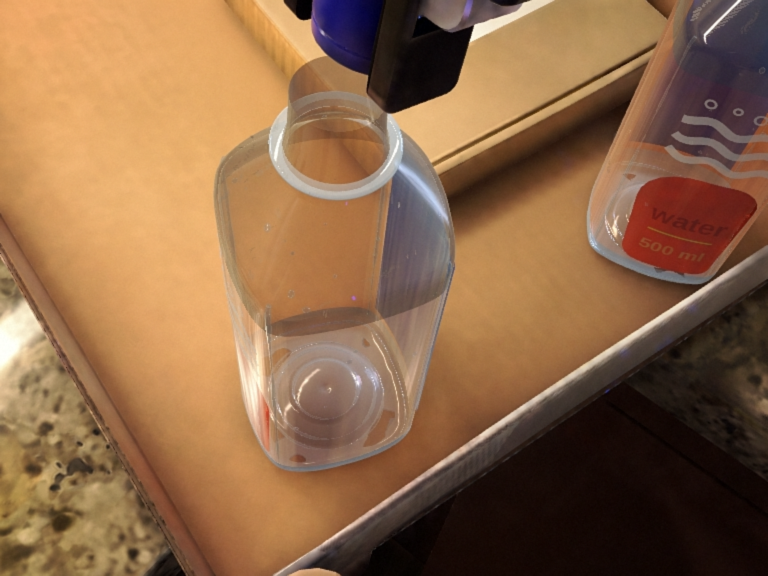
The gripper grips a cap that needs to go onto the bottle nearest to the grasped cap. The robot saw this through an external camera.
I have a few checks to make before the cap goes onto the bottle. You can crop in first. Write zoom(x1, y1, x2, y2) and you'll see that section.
zoom(210, 0, 530, 320)
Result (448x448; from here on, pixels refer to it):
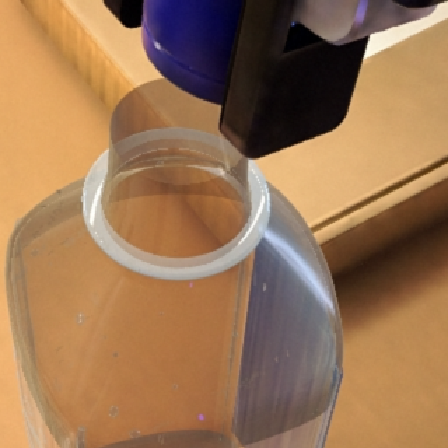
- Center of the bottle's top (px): (180, 129)
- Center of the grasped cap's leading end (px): (229, 55)
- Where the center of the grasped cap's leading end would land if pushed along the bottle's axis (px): (227, 88)
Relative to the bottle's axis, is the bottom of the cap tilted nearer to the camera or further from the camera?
Nearer
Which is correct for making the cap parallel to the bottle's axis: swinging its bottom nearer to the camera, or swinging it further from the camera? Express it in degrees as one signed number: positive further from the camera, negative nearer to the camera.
12
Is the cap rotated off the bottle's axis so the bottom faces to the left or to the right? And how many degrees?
Left, 8°
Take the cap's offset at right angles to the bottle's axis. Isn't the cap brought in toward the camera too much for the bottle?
No
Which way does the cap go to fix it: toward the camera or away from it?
Toward the camera, 10 mm.
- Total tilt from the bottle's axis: 14°
